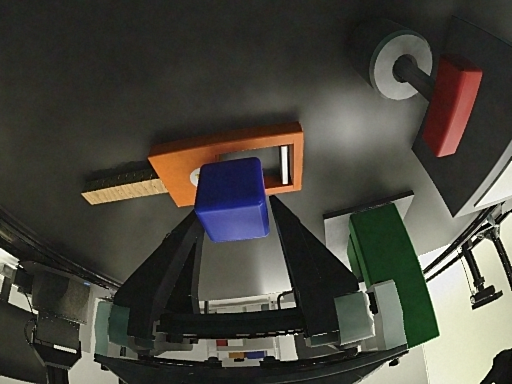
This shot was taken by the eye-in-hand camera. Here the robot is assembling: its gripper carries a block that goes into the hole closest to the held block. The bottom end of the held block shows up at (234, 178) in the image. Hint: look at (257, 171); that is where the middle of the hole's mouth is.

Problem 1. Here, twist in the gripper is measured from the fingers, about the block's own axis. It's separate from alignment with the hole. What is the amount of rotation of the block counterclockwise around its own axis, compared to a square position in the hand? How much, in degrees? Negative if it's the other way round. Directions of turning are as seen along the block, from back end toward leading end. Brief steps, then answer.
Across its leading end, its midline runs from (208, 182) to (261, 175)
Square in the fingers, that would run from (208, 183) to (261, 174)
So it's rolled about 1° clockwise
So: -1
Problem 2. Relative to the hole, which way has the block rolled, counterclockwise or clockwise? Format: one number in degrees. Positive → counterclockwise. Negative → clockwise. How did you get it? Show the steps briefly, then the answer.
Across its leading end, its midline runs from (208, 182) to (261, 175)
Matched to the hole, that would run from (208, 182) to (261, 175)
So it's rolled about 0°
So: 0
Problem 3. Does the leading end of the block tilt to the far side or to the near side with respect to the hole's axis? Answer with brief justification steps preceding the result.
If it were straight, the block would be seen about 48° from end-on
It's seen about 44° from end-on
Its back end leans 48 - 44 = 4° to the near side, so its leading end points to the far side
So: far side
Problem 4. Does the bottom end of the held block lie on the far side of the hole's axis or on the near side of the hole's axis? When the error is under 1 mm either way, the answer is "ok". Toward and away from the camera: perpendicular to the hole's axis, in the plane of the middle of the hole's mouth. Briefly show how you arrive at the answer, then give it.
Leading end at (234, 178), hole at (257, 171)
Gap along the axis ≈ 8.9 mm
Pushed straight in, it lands at (234, 169)
Its miss has a component of 3.0 px to the near side
Scale that way ≈ 0.92 px/mm
Offset = 3.0 / 0.92 = 3.3 mm
So: near side
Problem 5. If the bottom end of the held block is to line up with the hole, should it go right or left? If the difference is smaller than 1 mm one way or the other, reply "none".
right
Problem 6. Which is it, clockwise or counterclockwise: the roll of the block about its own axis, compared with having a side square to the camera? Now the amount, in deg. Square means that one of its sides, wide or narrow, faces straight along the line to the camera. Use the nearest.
counterclockwise, 11°
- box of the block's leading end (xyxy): [200, 154, 264, 199]
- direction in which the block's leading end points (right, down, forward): [-0.06, -0.73, 0.68]
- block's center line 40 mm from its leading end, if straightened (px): (236, 227)
